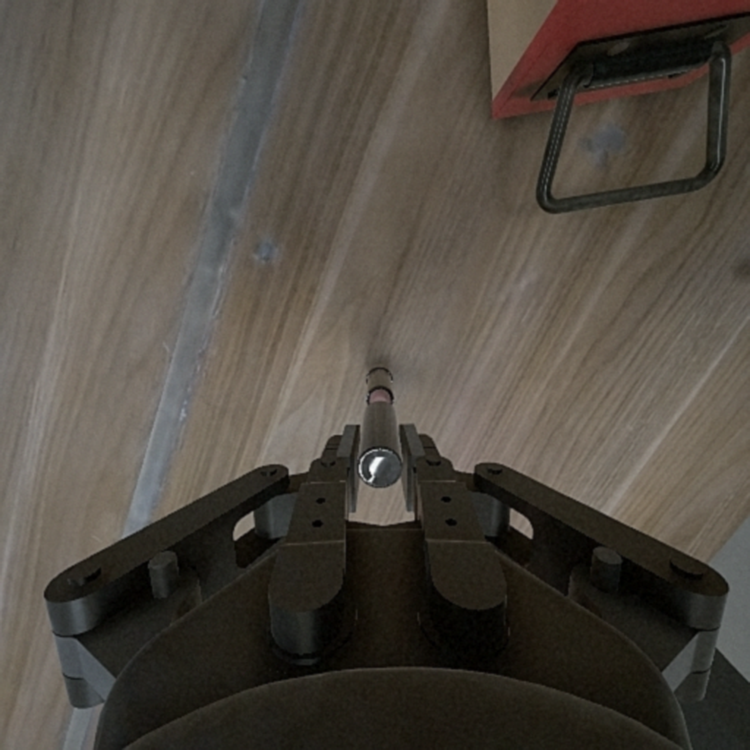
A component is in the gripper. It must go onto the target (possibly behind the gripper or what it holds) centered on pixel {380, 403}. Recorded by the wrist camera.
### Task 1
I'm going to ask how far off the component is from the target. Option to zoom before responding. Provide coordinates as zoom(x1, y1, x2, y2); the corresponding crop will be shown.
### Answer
zoom(310, 320, 460, 470)
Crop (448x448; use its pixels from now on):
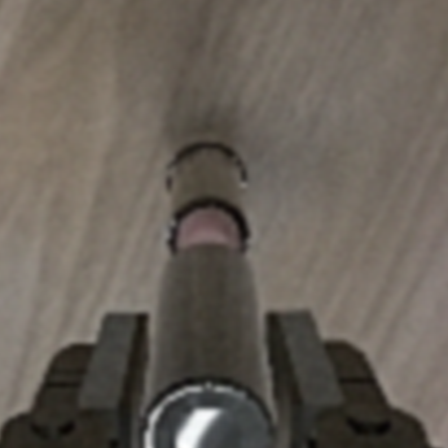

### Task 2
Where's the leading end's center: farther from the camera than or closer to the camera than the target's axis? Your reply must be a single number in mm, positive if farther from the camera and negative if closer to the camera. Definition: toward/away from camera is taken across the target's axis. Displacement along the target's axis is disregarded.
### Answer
7.1

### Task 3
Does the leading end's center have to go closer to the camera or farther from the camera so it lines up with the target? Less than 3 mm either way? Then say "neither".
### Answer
closer

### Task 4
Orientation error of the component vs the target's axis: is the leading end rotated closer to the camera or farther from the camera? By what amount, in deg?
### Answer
farther, 1°

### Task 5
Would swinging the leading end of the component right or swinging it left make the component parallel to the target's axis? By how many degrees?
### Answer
left, 1°

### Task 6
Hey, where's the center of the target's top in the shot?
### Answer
(208, 249)

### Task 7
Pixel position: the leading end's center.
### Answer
(208, 289)

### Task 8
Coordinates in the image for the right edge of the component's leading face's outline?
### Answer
(259, 287)

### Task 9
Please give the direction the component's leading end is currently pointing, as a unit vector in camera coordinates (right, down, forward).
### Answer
[0.02, -0.24, 0.97]

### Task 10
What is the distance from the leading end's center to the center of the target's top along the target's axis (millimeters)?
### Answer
2.2 mm

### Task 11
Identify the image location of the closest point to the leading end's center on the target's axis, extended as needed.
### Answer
(208, 253)

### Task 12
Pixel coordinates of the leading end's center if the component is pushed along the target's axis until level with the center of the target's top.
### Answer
(208, 284)
